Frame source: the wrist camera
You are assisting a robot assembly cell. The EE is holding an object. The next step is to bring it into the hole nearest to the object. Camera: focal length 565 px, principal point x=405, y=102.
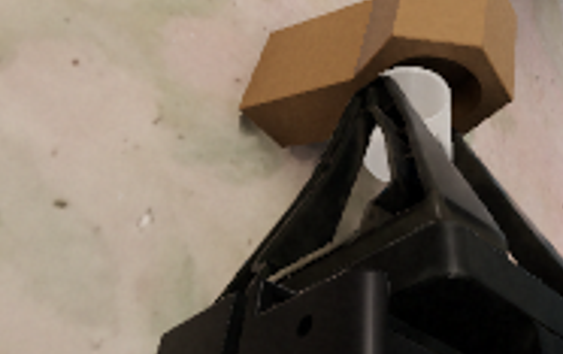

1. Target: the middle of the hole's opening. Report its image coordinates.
x=431, y=90
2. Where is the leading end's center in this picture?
x=409, y=96
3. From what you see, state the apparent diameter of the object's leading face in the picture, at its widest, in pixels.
82 px
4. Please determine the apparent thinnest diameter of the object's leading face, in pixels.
57 px
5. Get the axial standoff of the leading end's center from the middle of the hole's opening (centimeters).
0.22 cm
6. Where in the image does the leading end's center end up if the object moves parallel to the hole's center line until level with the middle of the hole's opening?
x=410, y=91
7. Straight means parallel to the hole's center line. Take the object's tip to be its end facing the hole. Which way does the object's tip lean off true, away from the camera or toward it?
Away
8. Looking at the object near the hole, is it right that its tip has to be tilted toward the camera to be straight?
Yes
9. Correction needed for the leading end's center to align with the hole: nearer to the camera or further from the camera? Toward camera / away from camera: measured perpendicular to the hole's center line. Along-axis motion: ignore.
Nearer
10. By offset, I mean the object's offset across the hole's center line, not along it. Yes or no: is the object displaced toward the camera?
No
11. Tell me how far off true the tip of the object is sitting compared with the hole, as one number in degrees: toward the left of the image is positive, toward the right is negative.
6.5°
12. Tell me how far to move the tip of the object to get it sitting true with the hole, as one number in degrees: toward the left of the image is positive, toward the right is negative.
-6.5°
